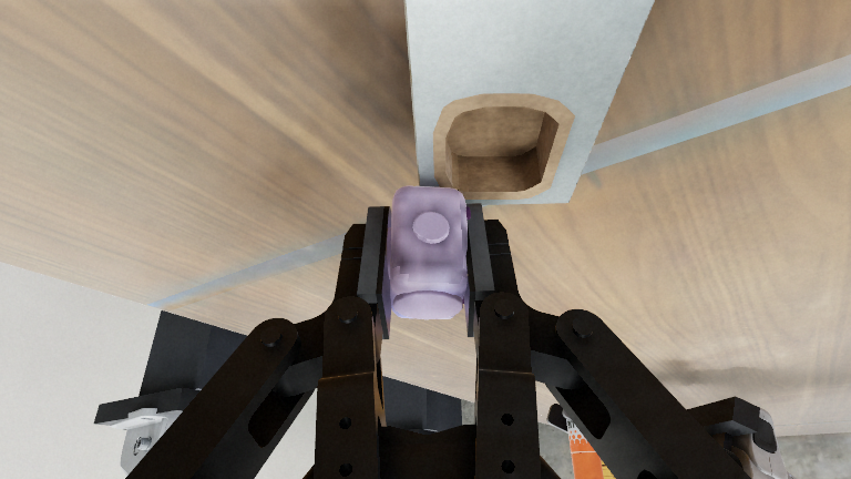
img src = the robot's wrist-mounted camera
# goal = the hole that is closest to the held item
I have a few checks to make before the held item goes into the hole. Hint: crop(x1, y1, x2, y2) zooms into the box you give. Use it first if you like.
crop(280, 20, 630, 370)
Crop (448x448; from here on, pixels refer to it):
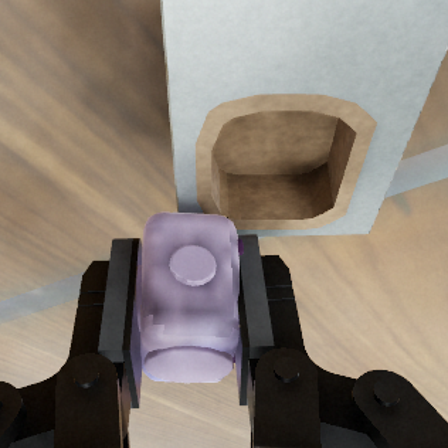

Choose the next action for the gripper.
Shift the held item 22.6 mm right and 21.8 mm to the near side. Then push it straight in.

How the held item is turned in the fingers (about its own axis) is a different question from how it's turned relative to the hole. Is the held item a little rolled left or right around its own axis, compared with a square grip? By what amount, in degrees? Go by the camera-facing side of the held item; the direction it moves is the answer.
right, 6°

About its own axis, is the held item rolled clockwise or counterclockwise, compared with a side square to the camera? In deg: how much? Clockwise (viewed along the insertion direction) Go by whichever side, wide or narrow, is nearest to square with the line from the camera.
clockwise, 4°

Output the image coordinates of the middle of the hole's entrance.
(278, 172)

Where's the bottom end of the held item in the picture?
(187, 243)

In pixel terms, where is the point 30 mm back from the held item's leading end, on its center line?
(188, 351)

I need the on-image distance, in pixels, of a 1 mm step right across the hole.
4.5

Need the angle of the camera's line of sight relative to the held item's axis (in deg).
57°

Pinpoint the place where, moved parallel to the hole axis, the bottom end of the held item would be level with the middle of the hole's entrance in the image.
(186, 230)

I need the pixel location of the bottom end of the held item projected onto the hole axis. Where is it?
(279, 186)

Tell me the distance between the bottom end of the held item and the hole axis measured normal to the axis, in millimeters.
31.4 mm
